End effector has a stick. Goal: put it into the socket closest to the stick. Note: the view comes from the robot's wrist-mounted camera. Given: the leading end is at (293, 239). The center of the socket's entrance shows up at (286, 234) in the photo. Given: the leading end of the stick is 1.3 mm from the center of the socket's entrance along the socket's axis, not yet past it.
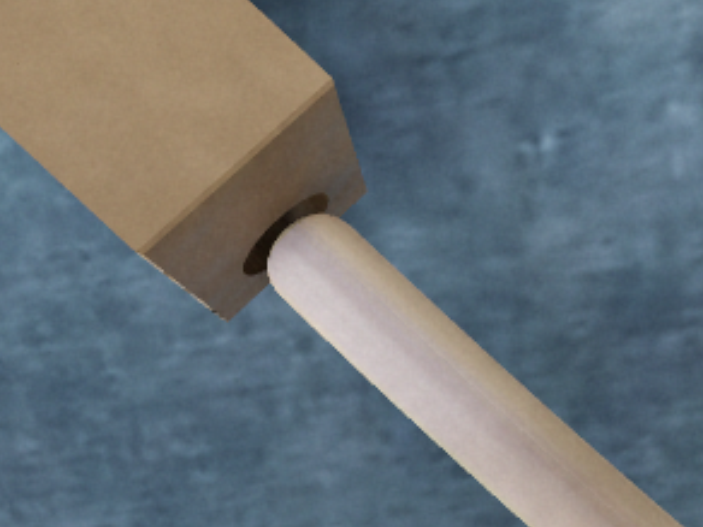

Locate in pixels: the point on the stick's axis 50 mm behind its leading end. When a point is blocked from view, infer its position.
(529, 450)

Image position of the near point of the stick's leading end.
(279, 227)

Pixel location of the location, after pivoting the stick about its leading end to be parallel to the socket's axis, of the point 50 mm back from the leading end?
(527, 456)

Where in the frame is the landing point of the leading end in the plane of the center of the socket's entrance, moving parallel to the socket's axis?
(286, 233)

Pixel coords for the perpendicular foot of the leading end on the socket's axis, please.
(293, 240)

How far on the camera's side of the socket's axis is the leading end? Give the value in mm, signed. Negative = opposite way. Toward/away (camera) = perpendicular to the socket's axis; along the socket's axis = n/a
0.3

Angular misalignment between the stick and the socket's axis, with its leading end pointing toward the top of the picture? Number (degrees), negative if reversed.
-1.0

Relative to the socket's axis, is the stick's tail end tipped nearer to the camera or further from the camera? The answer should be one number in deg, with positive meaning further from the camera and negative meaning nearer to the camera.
-8.1

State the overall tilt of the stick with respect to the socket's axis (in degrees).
8.2°
